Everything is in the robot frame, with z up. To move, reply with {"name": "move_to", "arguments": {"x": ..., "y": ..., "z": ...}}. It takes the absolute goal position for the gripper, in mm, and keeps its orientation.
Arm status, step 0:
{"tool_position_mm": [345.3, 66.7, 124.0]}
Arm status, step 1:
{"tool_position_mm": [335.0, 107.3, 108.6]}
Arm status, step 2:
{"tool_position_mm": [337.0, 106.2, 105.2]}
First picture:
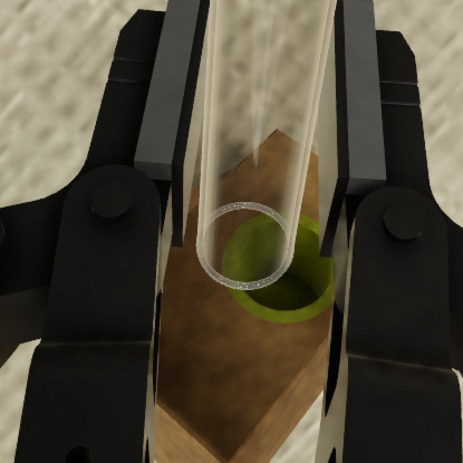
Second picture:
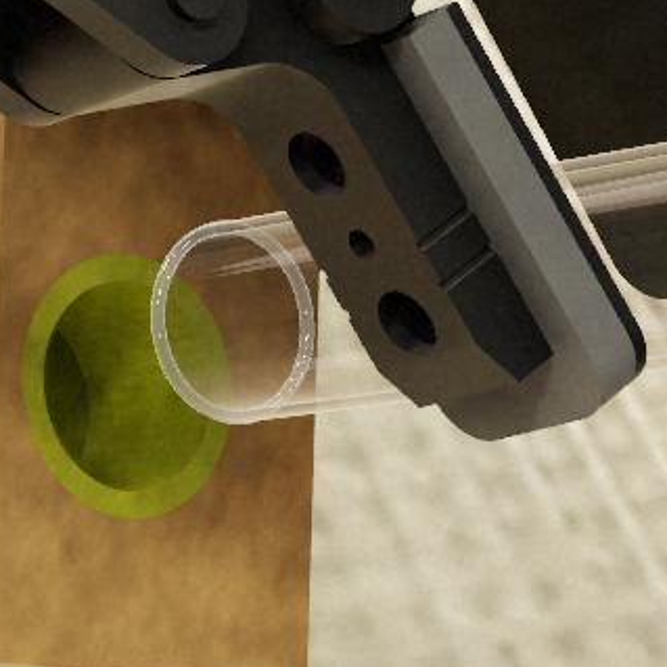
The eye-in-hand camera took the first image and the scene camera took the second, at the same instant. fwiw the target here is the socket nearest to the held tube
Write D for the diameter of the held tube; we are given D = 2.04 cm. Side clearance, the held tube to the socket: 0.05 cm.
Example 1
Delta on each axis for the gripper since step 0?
[-8.3, 39.5, -18.8]

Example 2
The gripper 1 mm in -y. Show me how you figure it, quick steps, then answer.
Now at [337.0, 106.2, 105.2]
Move by [0.0, -1.0, 0.0]
x: 337.0 + 0.0 = 337.0
y: 106.2 - 1.0 = 105.2
z: 105.2 + 0.0 = 105.2
Final answer: {"name": "move_to", "arguments": {"x": 337.0, "y": 105.2, "z": 105.2}}
